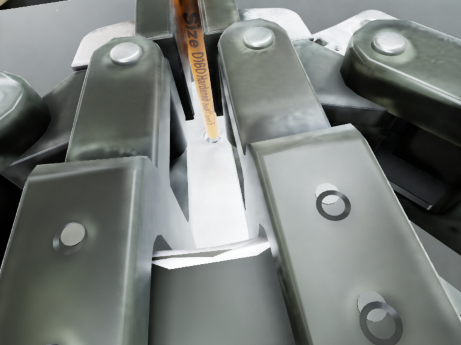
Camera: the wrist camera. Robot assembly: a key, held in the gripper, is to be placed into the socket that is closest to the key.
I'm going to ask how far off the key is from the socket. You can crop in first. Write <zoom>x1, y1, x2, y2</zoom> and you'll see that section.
<zoom>160, 80, 260, 180</zoom>
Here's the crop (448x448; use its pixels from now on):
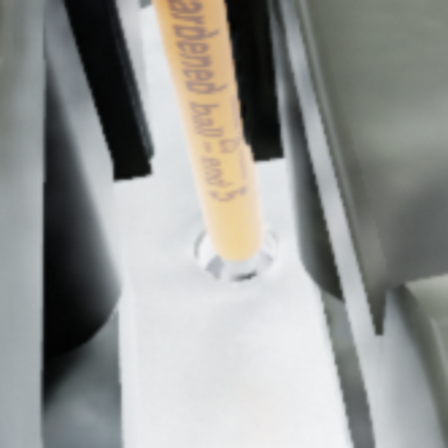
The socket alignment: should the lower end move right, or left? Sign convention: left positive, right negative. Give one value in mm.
0
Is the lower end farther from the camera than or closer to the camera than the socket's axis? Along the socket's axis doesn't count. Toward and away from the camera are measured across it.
closer
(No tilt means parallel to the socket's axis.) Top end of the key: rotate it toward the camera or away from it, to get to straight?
Away
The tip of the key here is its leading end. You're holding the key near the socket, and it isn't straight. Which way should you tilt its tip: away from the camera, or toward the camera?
toward
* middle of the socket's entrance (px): [236, 248]
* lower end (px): [241, 261]
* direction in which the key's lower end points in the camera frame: [0.00, 0.21, 0.98]
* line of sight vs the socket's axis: 41°
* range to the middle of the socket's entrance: 20.4 cm
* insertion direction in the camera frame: [0.05, 0.54, 0.84]
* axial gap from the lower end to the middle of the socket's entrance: 6 mm
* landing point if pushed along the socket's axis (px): [245, 285]
